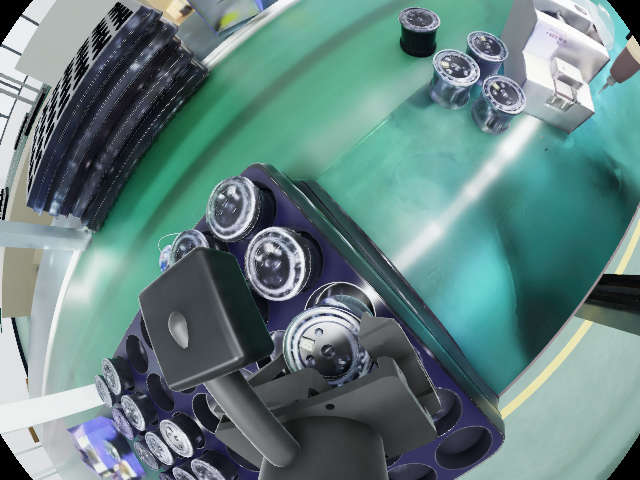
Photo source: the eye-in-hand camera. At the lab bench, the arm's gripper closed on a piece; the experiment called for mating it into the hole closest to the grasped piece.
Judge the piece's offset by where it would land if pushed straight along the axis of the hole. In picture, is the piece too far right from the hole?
Yes

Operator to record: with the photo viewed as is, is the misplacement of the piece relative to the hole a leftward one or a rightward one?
Rightward

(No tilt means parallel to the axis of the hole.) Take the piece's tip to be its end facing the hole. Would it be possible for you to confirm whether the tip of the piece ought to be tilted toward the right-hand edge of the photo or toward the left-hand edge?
It ought to be tilted toward the right-hand edge.

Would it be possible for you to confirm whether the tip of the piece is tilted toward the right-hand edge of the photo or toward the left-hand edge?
It is tilted toward the left-hand edge.

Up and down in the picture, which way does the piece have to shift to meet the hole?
Up

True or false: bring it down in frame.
False

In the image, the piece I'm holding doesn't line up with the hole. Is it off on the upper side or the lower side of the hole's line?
lower
